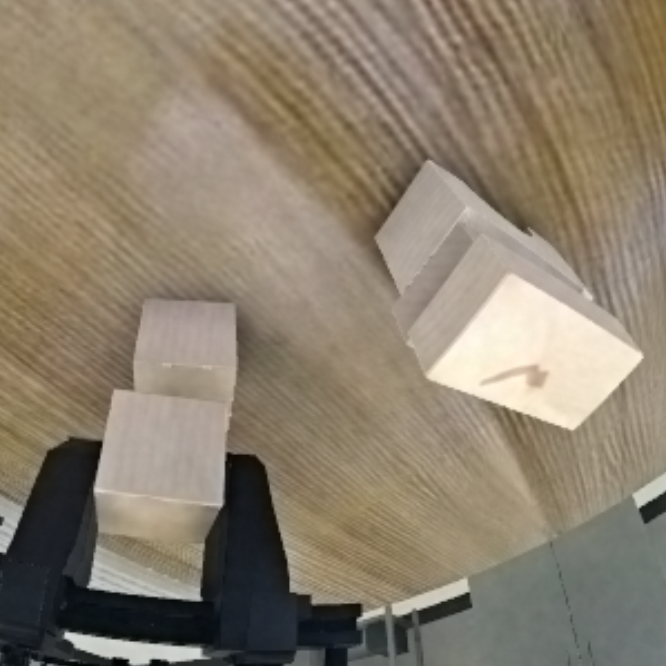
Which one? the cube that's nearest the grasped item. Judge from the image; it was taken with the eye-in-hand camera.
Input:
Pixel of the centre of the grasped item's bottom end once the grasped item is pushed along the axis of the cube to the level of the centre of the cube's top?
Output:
(169, 387)
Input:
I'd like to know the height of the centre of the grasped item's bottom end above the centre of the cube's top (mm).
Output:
14 mm
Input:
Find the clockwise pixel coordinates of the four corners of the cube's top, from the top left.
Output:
(132, 362), (238, 368), (228, 433), (136, 426)
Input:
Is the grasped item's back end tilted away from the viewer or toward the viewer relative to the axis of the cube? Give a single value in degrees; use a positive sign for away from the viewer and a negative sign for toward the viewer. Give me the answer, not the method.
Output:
7
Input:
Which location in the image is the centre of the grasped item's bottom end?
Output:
(165, 423)
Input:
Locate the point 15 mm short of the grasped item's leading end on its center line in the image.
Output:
(160, 471)
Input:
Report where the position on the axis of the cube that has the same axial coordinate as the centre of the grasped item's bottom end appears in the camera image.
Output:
(180, 436)
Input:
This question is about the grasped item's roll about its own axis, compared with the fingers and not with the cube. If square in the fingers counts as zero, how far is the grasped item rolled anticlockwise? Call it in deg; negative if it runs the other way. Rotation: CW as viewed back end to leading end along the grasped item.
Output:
-1
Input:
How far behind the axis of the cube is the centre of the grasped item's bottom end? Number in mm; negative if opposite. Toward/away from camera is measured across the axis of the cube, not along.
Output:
-5
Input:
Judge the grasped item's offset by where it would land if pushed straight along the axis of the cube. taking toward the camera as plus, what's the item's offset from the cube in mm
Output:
+5 mm
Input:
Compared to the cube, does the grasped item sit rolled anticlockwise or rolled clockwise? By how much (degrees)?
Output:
clockwise, 6 degrees
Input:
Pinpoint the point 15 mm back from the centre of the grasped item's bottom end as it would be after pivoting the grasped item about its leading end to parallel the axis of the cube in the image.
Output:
(160, 468)
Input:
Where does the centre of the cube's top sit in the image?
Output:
(183, 400)
